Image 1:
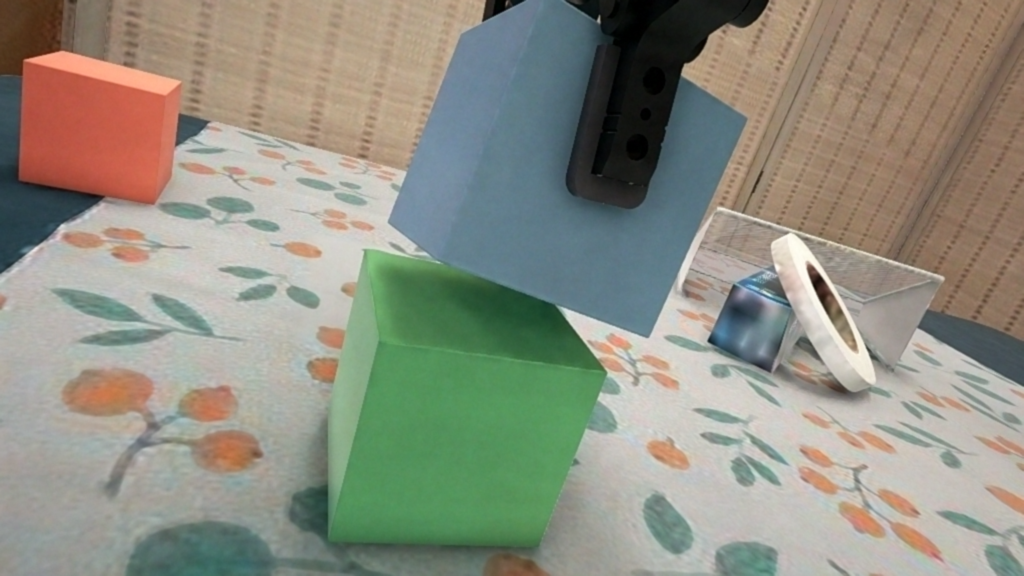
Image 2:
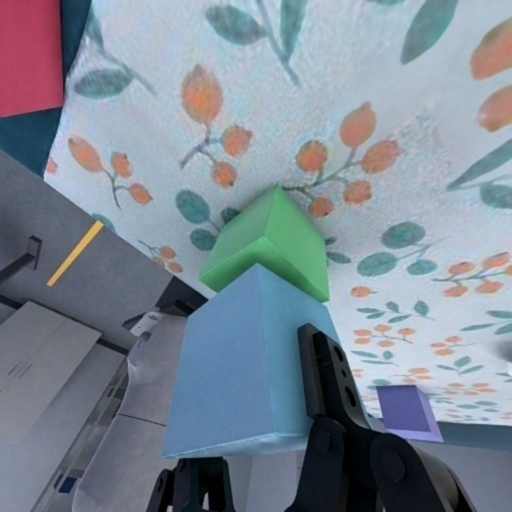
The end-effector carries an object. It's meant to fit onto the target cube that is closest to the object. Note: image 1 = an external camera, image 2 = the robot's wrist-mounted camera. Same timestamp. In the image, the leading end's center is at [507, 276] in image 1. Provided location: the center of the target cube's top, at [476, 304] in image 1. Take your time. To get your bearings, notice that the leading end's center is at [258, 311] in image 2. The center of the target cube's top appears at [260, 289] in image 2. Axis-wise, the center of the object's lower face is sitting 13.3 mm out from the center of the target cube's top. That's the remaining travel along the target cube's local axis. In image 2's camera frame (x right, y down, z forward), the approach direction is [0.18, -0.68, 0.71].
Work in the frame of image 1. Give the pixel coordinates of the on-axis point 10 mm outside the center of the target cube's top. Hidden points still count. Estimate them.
[484, 277]
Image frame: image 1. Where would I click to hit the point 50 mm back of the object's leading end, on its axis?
[567, 130]
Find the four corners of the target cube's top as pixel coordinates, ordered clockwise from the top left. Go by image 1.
[364, 247], [539, 281], [610, 372], [377, 338]
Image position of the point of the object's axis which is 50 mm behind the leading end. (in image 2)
[266, 395]
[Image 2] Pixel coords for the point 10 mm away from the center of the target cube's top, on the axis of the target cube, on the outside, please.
[258, 301]
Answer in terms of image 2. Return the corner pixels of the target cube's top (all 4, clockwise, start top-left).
[195, 279], [263, 235], [331, 301], [259, 323]
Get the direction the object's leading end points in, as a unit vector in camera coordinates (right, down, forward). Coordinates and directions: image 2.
[-0.07, -0.68, 0.73]
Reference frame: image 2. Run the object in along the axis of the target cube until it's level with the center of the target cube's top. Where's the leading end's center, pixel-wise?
[261, 295]
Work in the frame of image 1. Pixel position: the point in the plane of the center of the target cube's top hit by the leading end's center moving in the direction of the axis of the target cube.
[495, 312]
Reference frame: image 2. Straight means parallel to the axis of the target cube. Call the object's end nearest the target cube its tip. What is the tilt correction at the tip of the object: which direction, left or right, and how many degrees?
Right, 14°
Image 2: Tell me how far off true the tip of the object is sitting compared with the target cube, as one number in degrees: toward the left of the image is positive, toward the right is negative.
14°
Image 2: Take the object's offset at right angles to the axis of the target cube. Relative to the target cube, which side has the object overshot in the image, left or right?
Right
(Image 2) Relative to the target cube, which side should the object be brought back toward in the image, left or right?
Left
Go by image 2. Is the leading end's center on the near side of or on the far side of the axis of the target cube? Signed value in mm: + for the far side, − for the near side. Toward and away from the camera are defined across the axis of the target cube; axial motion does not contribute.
+7.2
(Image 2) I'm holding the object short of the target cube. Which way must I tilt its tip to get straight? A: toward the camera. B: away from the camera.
A
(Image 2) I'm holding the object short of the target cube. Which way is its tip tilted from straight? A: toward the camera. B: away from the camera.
B
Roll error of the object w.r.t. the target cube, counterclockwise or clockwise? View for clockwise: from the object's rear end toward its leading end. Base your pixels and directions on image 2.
counterclockwise
